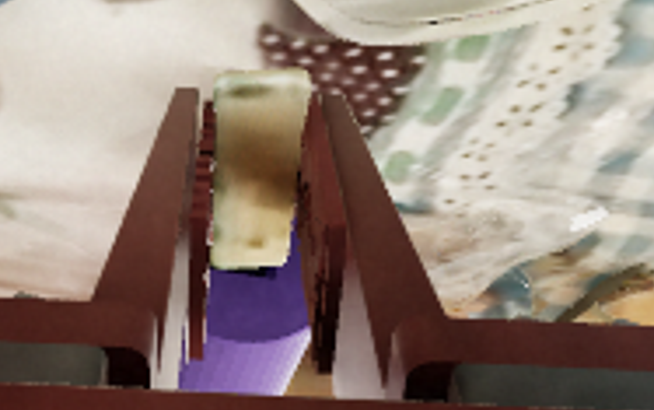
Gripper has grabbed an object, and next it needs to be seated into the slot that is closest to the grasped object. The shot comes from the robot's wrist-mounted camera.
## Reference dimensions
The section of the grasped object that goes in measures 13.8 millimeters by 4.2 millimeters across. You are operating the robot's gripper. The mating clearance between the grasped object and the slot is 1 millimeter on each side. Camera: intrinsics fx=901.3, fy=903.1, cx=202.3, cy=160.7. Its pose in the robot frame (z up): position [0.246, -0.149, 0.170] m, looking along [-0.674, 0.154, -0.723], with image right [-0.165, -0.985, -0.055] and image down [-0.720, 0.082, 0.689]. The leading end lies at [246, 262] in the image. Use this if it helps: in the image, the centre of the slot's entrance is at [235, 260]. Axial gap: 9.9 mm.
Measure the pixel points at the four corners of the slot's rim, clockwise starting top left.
[195, 240], [276, 254], [276, 280], [193, 266]
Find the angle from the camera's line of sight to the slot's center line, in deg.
41°
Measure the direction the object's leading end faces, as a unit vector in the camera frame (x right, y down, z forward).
[-0.02, 0.82, 0.57]
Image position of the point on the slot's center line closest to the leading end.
[248, 226]
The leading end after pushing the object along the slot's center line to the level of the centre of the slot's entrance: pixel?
[234, 296]
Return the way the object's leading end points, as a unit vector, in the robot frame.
[-0.97, 0.17, 0.16]
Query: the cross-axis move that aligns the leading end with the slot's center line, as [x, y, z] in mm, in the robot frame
[0.0, 0.0, -8.6]
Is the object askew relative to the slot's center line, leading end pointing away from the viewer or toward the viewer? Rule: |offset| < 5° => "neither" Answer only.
toward
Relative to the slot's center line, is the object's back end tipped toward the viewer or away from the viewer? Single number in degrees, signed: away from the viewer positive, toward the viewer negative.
6
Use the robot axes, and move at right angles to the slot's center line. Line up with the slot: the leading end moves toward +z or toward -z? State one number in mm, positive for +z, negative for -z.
-9
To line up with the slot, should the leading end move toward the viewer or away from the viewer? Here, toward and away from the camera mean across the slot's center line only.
away
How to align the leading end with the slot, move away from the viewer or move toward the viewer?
away
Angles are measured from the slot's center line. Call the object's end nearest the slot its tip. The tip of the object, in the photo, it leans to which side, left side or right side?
right
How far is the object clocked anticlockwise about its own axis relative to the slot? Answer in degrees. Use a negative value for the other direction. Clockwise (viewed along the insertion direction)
2
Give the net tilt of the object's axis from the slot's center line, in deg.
14°
